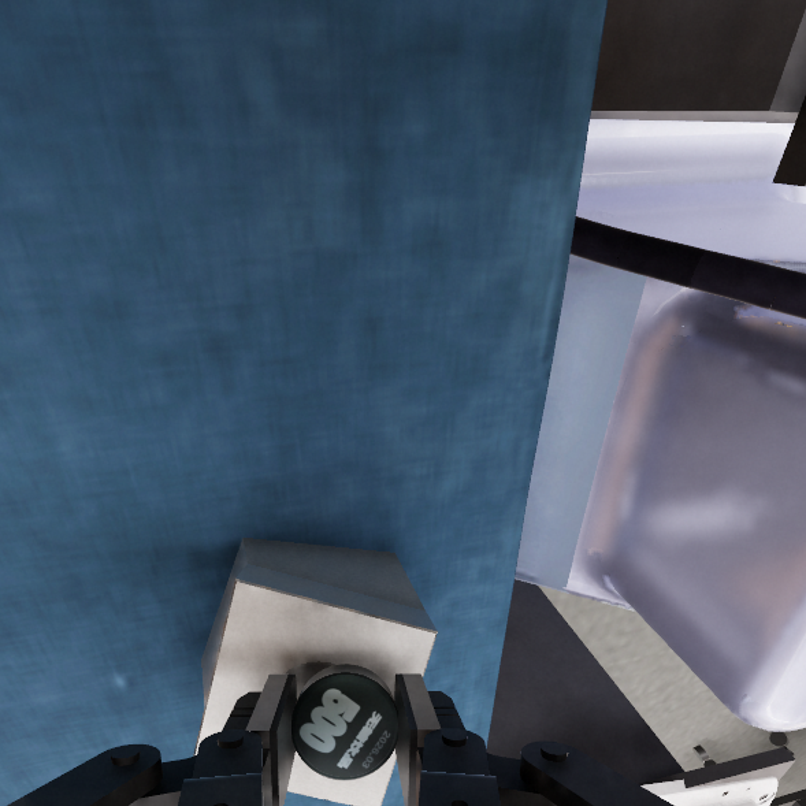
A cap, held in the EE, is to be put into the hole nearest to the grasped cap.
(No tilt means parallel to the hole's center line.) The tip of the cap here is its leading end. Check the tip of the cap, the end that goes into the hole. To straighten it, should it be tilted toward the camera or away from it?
Toward the camera
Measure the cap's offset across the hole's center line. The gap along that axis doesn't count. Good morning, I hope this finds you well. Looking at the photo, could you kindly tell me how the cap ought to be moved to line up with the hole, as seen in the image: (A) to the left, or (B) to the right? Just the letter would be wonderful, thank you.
A
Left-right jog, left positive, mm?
7.8 mm
